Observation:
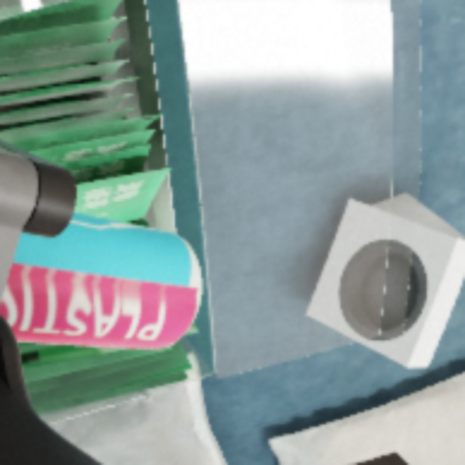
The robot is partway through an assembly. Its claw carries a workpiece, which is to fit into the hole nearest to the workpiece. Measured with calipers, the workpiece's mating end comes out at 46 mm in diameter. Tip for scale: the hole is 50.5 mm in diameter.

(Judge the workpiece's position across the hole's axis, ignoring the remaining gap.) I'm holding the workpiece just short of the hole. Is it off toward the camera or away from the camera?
It's off toward the camera.

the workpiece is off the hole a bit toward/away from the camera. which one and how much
toward, 7 mm

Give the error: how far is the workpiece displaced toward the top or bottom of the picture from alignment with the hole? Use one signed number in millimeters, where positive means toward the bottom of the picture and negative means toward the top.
+16 mm

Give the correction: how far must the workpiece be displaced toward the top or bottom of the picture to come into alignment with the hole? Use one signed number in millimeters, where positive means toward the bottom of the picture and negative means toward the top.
-16 mm
